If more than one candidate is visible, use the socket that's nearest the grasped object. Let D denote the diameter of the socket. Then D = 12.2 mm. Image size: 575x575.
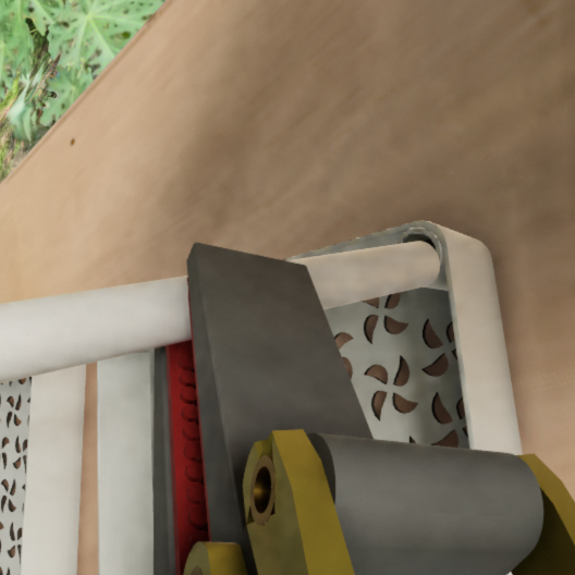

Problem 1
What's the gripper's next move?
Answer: Swing the grasped object's tail end 13° up in the image and 2° closer to the camera, pivoting on its leading end. Move the grasped object 2 mm up in the image and 4 mm farther from the camera. Then slide it straight in.
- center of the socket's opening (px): (415, 256)
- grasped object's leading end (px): (421, 263)
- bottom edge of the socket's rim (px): (411, 278)
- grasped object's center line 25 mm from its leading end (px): (359, 275)
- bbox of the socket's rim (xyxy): [396, 233, 435, 278]
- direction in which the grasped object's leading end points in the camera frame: [0.72, -0.09, 0.69]
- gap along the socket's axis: 2 mm
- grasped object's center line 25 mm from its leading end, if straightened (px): (365, 252)
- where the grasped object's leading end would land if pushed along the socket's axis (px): (425, 264)
